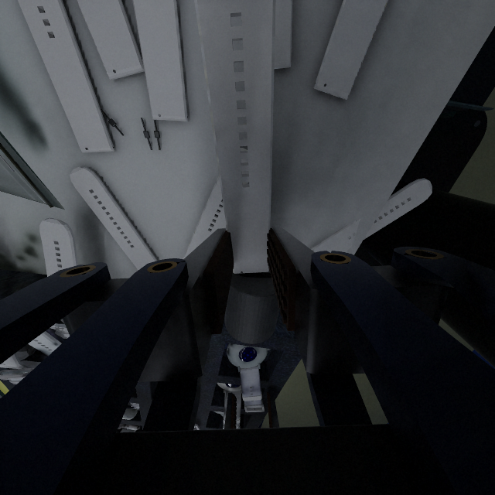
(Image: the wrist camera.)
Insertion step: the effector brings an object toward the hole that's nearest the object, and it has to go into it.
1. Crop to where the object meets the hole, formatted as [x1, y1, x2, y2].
[110, 120, 320, 330]
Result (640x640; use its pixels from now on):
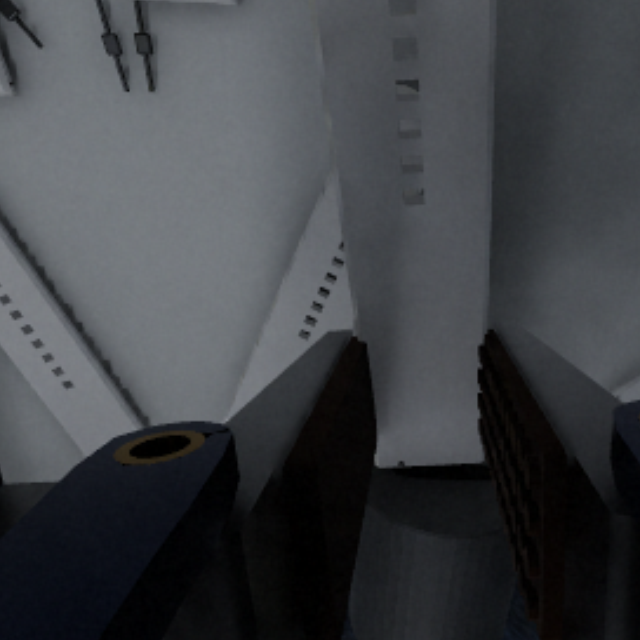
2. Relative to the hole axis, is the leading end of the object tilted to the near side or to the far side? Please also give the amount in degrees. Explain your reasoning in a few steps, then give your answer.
If it were straight, the object would be seen about 54° from end-on
It's seen about 42° from end-on
Its rear end leans 54 - 42 = 12° to the near side, so its leading end points to the far side
So: Far side, 12 degrees
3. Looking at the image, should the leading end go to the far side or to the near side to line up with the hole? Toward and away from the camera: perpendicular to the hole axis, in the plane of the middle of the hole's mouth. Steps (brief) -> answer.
Leading end at (429, 461), hole at (446, 471)
Gap along the axis ≈ 2.8 mm
Pushed straight in, it lands at (428, 472)
Its miss has a component of 3.7 px to the near side
Scale that way ≈ 2.99 px/mm
Offset = 3.7 / 2.99 = 1.2 mm
So: Far side
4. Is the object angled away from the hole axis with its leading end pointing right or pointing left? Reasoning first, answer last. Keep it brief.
Leading end at (429, 461)
50 mm back along its center line: (415, 227)
If it were straight, that would be at (459, 207)
The difference has a component of 37.8 px left
At about 6.58 px/mm, that's 37.8 / 6.58 = 5.7 mm
Its rear end leans asin(5.7 / 50) = 7° that way, so its leading end points right
So: Right
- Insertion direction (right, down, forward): [-0.09, 0.87, 0.49]
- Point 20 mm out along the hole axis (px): (457, 386)
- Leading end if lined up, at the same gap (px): (447, 460)
